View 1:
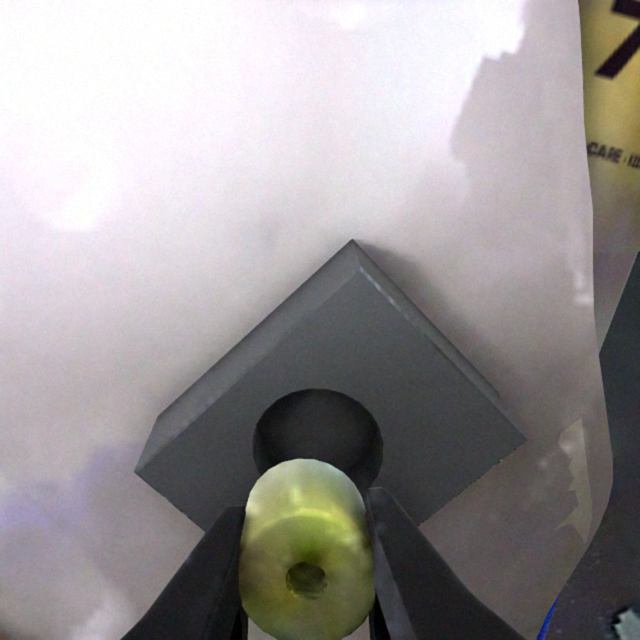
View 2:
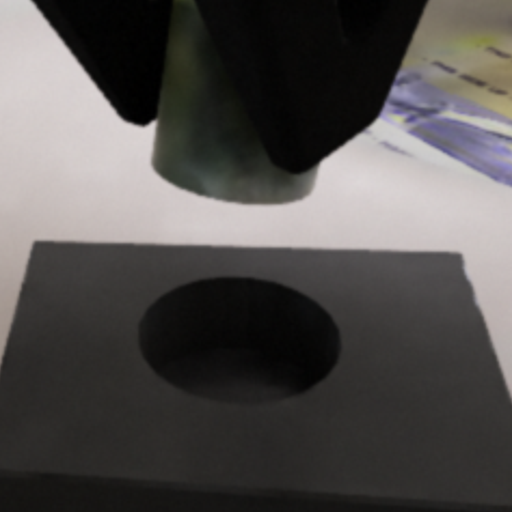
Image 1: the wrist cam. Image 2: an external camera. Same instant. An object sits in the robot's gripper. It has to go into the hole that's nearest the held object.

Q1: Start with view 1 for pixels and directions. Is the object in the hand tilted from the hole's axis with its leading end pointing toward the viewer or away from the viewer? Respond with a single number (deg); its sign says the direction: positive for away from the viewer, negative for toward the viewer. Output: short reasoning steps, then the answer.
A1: If it were straight, the object would be seen about 34° from end-on
It's seen about 22° from end-on
Its tail end leans 34 - 22 = 12° toward the viewer, so its leading end points away from the viewer
Answer: 12

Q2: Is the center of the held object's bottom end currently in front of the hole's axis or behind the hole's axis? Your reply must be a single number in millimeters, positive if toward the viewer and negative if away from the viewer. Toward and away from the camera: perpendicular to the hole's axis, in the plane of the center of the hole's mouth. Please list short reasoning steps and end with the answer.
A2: View 1: leading end at (306, 517), hole at (318, 449)
View 2: leading end at (231, 171), hole at (237, 335)
Let g be the gap along the axis, d the offset away from view 1's camera, and s the offset to the right in view 1
s ≈ -2.3 mm
In view 1 it looks 10.8 mm out along the axis: 0.49 g + 0.87 d + 0.01 s = 10.8
In view 2 it looks 19.4 mm out along the axis: 0.79 g - 0.46 d - 0.4 s = 19.4
Solving: g = 23.1 mm, d = -0.6 mm
Answer: 0.6
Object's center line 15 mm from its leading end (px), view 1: (306, 558)
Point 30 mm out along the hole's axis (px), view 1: (321, 545)
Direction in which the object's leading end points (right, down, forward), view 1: [-0.02, -0.12, 0.99]
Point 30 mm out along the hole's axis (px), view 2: (246, 127)
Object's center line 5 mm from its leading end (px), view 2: (238, 132)
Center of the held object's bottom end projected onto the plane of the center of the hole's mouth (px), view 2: (226, 325)
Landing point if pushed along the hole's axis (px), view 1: (306, 448)

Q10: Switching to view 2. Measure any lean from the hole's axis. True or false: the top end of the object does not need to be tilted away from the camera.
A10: True

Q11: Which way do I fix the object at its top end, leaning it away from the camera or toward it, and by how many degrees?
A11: Toward the camera, 9°
